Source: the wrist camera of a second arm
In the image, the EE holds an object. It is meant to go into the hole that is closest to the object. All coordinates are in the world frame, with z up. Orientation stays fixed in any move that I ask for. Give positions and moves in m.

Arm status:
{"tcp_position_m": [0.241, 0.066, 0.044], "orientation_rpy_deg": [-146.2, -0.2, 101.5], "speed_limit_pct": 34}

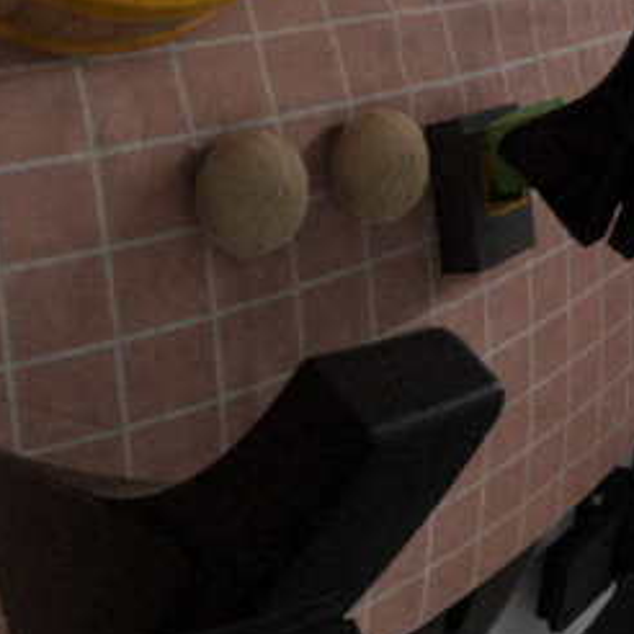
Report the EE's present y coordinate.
0.066
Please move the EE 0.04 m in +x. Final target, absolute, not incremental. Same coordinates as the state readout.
[0.281, 0.066, 0.044]
